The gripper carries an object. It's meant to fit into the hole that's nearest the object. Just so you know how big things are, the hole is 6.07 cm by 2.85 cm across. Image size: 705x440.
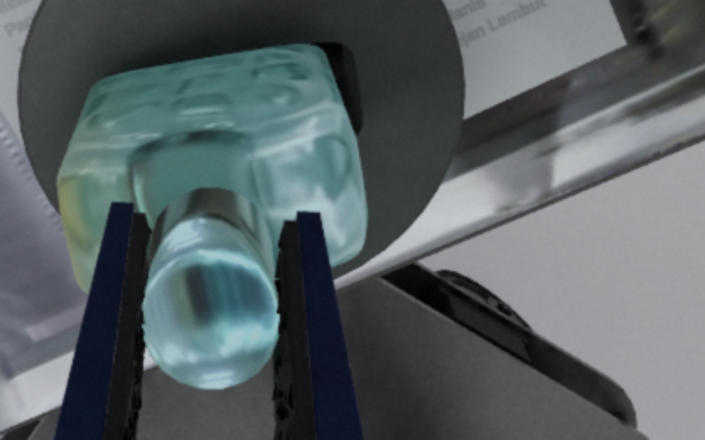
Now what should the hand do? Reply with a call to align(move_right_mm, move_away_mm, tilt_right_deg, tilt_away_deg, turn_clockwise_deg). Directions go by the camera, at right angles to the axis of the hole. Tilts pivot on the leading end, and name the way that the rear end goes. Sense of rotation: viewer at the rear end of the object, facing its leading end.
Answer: align(6.6, 1.3, 1, 5, 0)

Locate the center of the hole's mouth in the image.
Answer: (239, 108)

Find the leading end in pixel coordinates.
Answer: (213, 109)

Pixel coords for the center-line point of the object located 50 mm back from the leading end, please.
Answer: (212, 185)

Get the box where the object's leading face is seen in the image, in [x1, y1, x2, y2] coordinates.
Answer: [86, 37, 339, 177]

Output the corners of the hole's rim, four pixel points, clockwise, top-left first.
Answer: (110, 75), (352, 36), (366, 140), (132, 176)

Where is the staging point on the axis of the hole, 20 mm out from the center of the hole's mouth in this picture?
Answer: (242, 141)

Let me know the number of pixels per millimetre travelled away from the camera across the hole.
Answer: 3.6

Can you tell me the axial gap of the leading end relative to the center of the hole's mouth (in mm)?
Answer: 2.9 mm

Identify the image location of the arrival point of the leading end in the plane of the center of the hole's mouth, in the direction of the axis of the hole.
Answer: (213, 104)
